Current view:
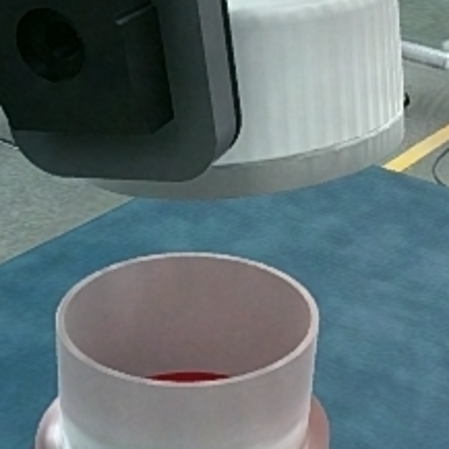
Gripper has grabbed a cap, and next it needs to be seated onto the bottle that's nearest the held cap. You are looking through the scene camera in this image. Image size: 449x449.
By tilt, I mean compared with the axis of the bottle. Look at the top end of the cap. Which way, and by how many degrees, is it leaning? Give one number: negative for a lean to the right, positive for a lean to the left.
+9°
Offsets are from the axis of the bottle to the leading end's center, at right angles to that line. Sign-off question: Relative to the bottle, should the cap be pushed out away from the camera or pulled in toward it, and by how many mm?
In toward the camera, 2.5 mm
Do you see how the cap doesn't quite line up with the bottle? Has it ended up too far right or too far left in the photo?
It's ended up too far right.
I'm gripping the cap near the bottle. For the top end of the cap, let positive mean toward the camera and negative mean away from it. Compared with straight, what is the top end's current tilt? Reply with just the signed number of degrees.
-5
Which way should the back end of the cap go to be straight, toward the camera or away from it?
Toward the camera, by 5°.
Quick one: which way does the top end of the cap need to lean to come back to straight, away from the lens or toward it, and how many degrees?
Toward the lens, 5°
